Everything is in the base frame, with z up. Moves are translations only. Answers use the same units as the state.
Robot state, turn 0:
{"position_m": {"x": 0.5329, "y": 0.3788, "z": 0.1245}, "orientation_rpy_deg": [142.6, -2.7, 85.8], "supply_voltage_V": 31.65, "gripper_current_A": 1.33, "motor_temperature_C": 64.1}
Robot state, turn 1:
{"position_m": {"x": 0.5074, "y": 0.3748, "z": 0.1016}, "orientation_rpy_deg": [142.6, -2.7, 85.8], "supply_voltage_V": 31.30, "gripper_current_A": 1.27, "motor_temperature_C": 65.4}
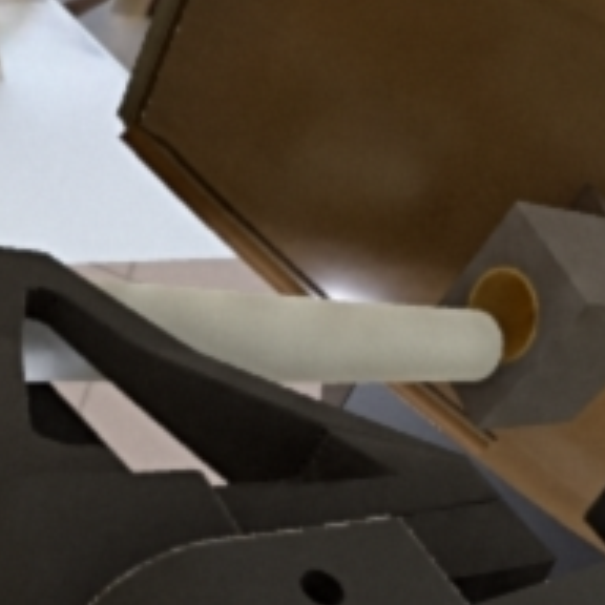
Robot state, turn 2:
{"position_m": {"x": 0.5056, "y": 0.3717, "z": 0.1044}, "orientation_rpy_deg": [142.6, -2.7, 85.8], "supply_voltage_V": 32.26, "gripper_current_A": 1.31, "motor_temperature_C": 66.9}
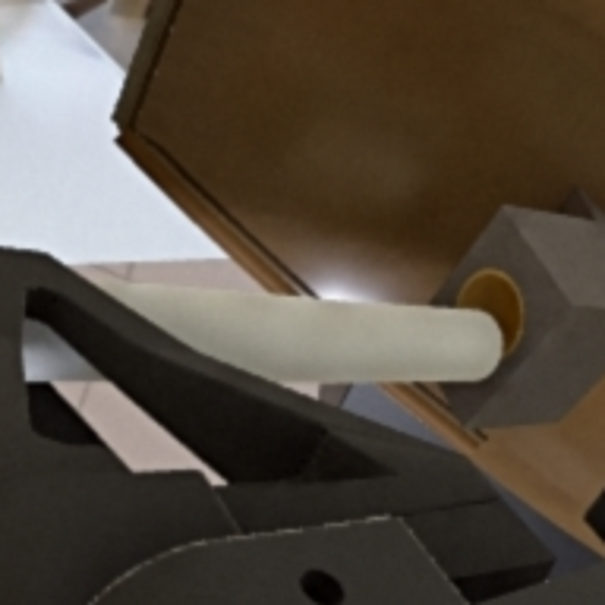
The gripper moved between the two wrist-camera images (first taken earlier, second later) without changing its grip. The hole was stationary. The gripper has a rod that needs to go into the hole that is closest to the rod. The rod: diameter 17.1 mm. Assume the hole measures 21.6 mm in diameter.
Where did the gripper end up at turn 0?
{"x": 0.5329, "y": 0.3788, "z": 0.1245}
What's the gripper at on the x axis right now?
0.5056
